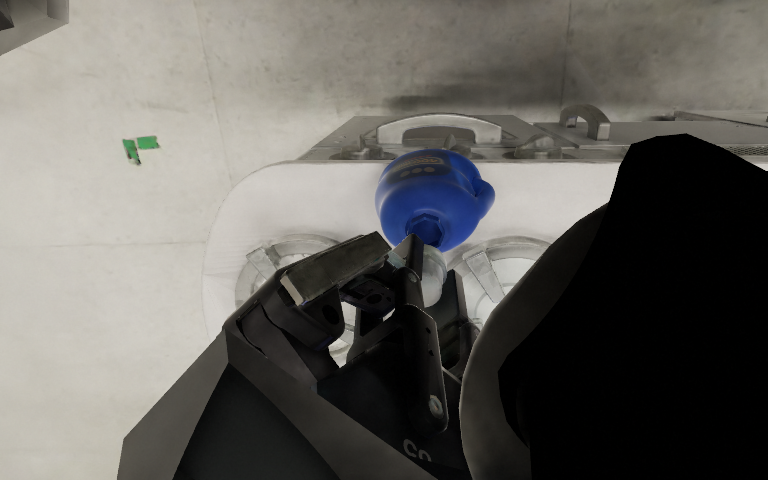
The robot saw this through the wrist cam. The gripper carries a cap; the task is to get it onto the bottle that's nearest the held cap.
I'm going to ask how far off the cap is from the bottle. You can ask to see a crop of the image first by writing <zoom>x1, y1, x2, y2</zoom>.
<zoom>360, 200, 470, 310</zoom>
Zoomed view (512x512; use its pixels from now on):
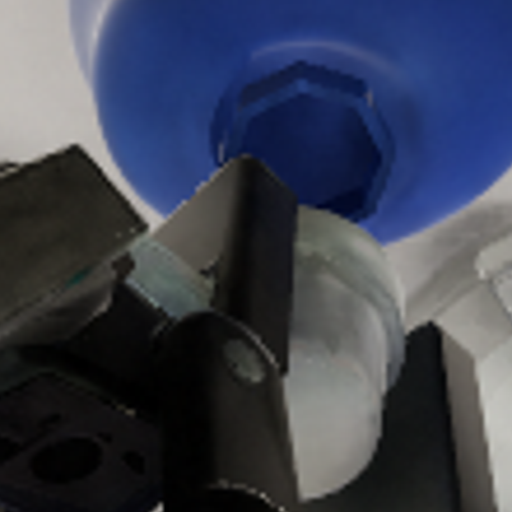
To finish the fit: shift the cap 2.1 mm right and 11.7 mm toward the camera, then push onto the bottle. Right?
No. Swing the cap's back end 7° toward the camera, pivoting on its leading end. Then make that move, and push it straight on.
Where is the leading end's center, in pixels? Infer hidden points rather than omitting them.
(290, 299)
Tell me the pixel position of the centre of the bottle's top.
(307, 163)
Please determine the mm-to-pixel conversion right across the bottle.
9.0
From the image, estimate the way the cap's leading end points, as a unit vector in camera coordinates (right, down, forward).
[0.10, -0.50, 0.86]
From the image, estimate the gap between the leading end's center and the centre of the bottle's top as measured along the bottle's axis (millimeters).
10.7 mm
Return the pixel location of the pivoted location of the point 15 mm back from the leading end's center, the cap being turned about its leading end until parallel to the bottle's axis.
(290, 363)
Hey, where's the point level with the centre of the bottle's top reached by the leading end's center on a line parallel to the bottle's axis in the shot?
(289, 259)
